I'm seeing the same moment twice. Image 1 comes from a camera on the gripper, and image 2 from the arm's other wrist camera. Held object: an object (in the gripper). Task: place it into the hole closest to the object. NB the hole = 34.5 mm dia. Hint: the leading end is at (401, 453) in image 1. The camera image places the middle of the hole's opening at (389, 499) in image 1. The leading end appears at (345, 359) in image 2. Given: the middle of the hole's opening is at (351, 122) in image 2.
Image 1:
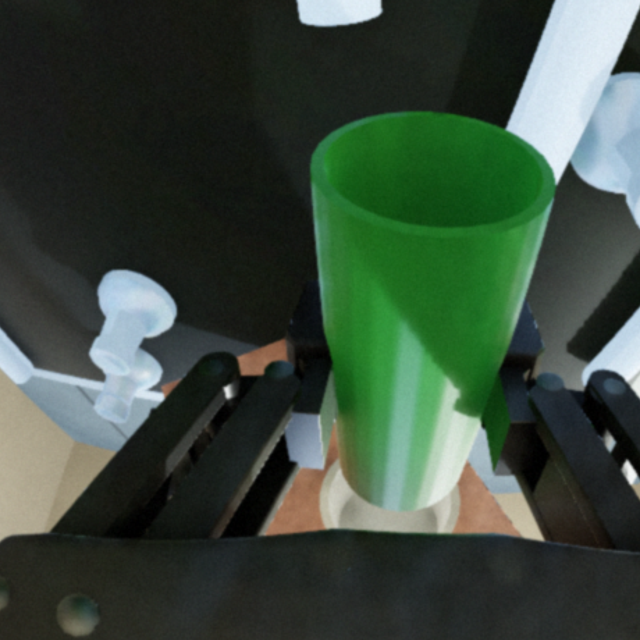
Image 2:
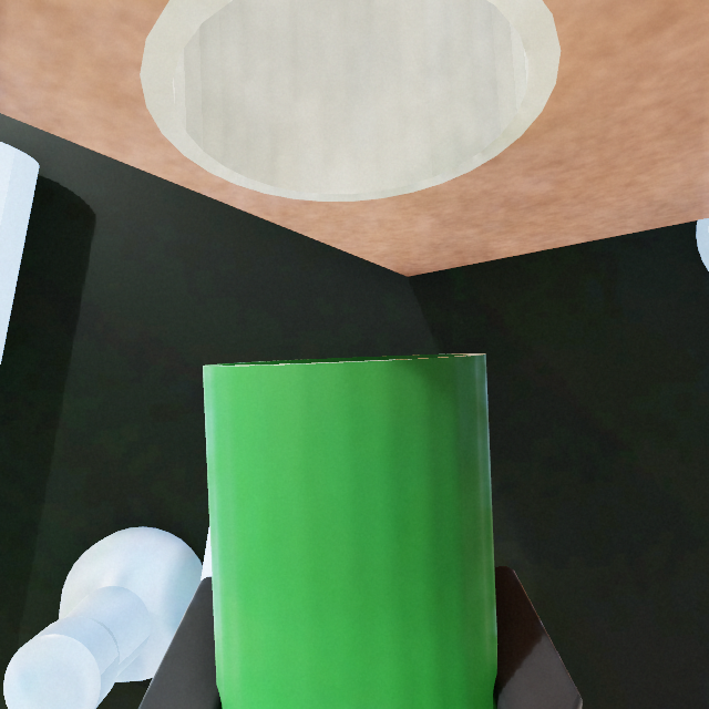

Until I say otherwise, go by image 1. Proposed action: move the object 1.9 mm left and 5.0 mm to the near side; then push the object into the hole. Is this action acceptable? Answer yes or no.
No. Tilt the object's tail end 4° to the near side, pivoting on its leading end. Then make that move, and push it straight in.
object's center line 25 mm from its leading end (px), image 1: (408, 400)
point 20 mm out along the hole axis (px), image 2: (362, 311)
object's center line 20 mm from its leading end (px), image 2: (352, 536)
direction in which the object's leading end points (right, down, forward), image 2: [-0.04, -1.00, -0.01]
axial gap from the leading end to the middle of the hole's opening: 24.5 mm
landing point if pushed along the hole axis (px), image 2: (333, 148)
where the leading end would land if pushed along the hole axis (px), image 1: (398, 483)
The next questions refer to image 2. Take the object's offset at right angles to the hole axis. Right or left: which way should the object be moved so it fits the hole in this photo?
right
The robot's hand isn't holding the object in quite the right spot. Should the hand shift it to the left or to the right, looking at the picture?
It should shift it to the right.
